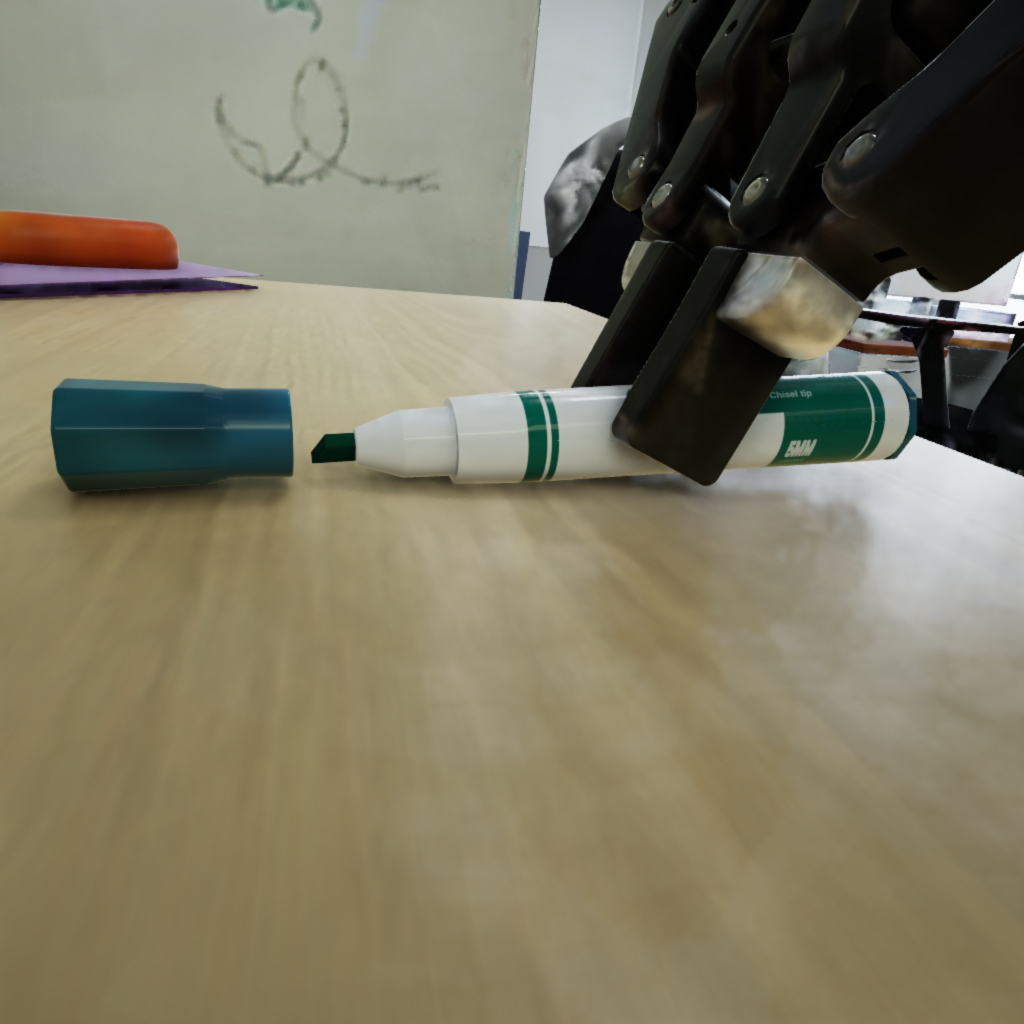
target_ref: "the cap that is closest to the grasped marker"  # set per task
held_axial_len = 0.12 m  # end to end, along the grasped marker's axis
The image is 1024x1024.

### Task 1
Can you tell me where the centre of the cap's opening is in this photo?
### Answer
(290,432)
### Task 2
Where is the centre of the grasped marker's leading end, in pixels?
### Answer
(311,452)
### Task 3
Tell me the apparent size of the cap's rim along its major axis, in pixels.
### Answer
78 px
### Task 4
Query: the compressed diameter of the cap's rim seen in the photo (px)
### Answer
3 px
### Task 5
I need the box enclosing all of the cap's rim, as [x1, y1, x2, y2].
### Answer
[288, 393, 293, 471]
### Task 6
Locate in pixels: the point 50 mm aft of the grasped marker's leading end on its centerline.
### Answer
(579,436)
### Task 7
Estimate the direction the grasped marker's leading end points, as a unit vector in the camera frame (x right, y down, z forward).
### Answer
[-0.96, 0.08, -0.26]
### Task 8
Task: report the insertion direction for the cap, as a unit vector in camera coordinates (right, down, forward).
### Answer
[-0.94, 0.05, -0.32]
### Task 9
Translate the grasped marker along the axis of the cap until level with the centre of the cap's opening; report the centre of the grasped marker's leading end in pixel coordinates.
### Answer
(290,453)
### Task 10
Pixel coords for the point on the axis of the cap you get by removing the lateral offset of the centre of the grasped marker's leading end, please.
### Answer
(312,432)
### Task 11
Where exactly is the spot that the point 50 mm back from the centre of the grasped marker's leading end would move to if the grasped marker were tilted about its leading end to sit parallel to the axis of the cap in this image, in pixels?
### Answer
(573,447)
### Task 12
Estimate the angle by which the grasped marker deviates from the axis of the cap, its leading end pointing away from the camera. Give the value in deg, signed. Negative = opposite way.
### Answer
3
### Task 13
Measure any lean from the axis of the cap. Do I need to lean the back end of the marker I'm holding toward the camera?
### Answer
No.
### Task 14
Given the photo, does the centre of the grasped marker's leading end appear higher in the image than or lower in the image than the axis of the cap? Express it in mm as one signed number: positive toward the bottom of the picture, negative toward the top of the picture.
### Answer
3.4
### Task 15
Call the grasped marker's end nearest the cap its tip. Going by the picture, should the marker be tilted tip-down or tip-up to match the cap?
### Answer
tip-up
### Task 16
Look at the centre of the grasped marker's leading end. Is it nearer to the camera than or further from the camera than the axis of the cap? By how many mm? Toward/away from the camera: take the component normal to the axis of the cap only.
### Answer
Unclear from this view: somewhere between 2.0 mm further and 19.0 mm further. I'd look again from closer, or from another side.
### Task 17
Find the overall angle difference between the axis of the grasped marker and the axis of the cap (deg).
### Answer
4°
